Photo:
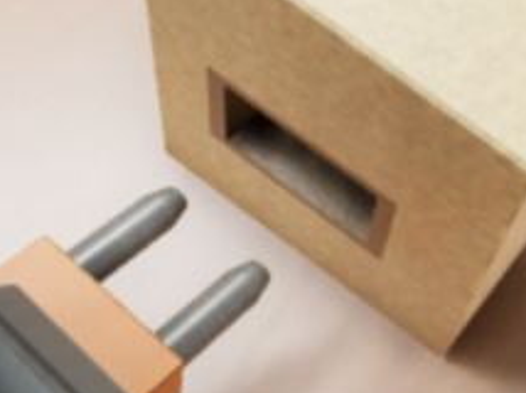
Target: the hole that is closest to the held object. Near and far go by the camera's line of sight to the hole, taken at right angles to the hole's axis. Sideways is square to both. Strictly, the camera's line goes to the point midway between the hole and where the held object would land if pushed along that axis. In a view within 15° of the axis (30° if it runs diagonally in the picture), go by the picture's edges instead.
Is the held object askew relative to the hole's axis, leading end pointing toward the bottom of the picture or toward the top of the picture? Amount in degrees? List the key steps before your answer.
Leading end at (220, 232)
10 mm back along its center line: (147, 291)
If it were straight, that would be at (152, 297)
The difference has a component of 7.4 px toward the top of the picture
At about 8.53 px/mm, that's 7.4 / 8.53 = 0.9 mm
Its back end leans asin(0.9 / 10) = 5° that way, so its leading end points toward the bottom of the picture
=> 5 degrees down
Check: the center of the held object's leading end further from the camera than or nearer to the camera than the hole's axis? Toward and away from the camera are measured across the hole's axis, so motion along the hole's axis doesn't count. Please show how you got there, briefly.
Leading end at (220, 232), hole at (297, 167)
Gap along the axis ≈ 14.1 mm
Pushed straight in, it lands at (304, 153)
Its miss has a component of 14.7 px nearer to the camera
Scale that way ≈ 2.7 px/mm
Offset = 14.7 / 2.7 = 5.4 mm
=> nearer
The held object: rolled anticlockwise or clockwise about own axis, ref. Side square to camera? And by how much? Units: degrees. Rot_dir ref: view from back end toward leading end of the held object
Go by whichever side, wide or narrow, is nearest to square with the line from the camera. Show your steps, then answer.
Across its leading end, its midline runs from (167, 185) to (274, 280)
Square to the camera, that would run from (170, 176) to (270, 287)
So it's rolled about 18° anticlockwise
=> 18 degrees anticlockwise
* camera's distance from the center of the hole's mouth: 14.6 cm
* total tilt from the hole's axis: 6 degrees
